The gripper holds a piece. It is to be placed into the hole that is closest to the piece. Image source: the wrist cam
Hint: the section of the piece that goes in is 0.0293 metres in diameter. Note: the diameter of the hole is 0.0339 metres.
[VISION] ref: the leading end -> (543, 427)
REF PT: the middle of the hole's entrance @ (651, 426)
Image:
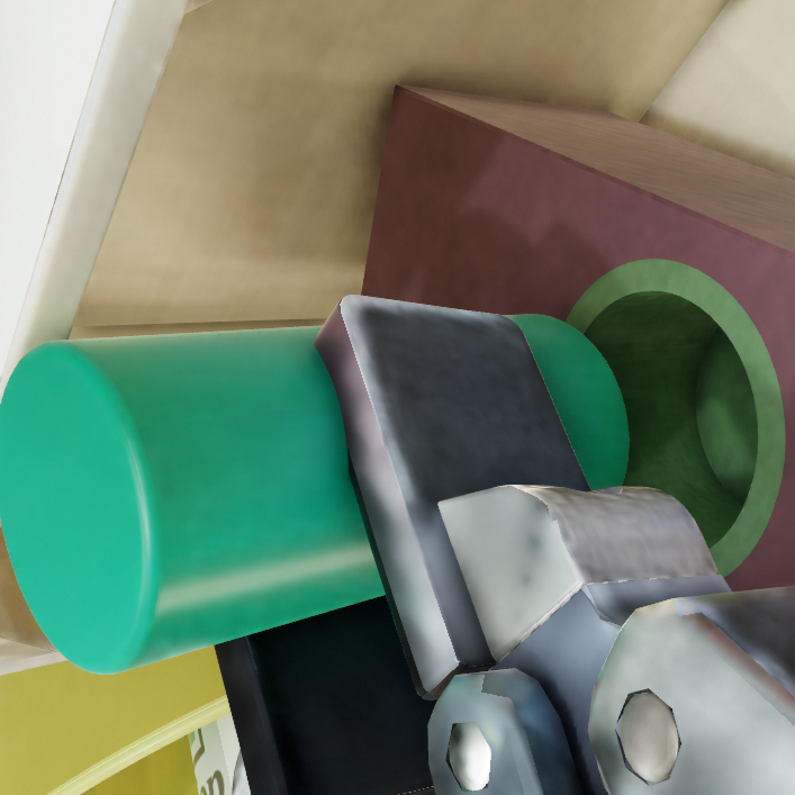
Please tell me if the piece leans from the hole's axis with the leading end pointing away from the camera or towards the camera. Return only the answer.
Away
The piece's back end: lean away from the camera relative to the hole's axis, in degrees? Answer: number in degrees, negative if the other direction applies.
-6
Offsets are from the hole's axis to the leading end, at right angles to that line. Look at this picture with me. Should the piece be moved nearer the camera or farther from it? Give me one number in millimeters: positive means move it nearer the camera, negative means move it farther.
+9.4 mm
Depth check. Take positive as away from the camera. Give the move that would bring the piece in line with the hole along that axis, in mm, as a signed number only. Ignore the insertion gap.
-9.4
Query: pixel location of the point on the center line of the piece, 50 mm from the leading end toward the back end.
(176, 501)
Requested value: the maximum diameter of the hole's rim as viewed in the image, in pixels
271 px
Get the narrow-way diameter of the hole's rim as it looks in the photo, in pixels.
192 px
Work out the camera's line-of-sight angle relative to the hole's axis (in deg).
44°
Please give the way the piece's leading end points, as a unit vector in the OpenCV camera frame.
[0.66, -0.12, 0.74]
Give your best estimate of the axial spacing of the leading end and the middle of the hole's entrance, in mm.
9.7 mm
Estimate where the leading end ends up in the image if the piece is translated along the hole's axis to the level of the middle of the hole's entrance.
(599, 420)
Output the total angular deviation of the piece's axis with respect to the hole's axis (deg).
7°
